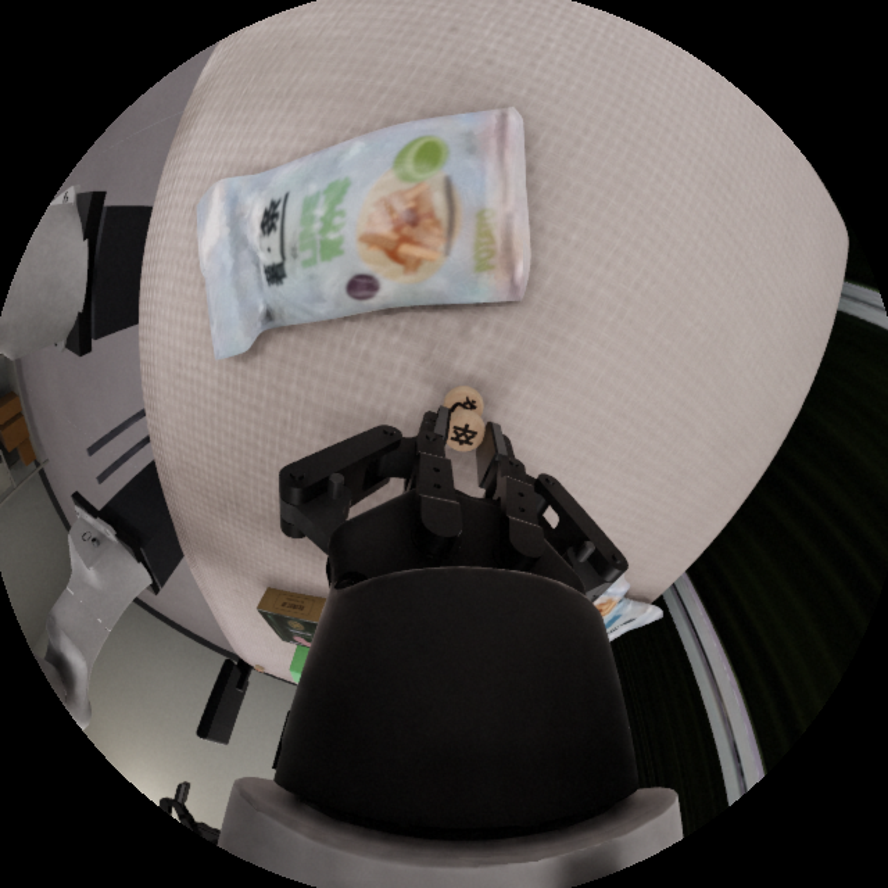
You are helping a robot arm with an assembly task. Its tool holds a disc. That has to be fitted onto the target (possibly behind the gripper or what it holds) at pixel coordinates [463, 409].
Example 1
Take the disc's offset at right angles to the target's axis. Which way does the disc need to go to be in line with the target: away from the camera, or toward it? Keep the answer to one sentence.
It needs to go toward the camera.

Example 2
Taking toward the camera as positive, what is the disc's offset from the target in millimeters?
-9.2 mm
